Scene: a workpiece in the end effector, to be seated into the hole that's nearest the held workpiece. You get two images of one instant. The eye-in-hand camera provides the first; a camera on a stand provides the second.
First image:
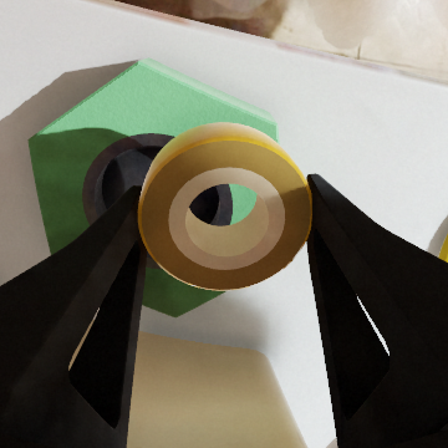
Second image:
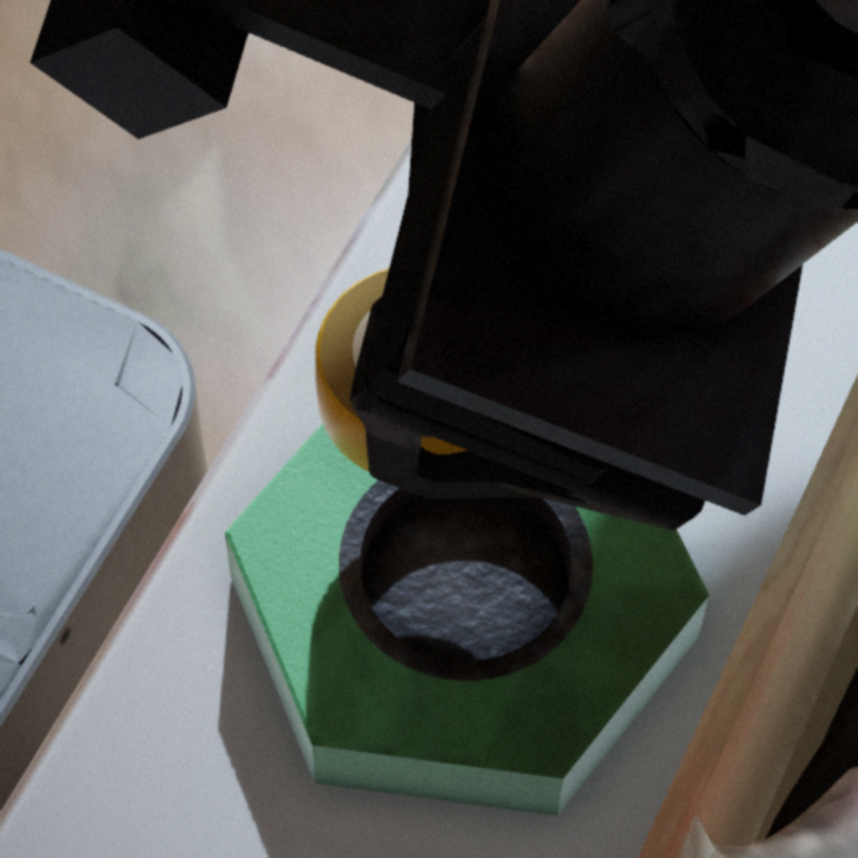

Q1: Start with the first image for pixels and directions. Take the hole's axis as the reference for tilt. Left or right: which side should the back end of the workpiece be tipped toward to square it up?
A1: Left
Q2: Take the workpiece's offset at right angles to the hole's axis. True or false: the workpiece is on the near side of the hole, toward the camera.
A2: True
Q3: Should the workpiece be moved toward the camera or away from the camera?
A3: away from the camera
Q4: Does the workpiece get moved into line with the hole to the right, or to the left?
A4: left
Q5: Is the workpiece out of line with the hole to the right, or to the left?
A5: right
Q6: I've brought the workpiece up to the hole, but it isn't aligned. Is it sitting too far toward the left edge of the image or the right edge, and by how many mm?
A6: The right edge, 19.5 mm
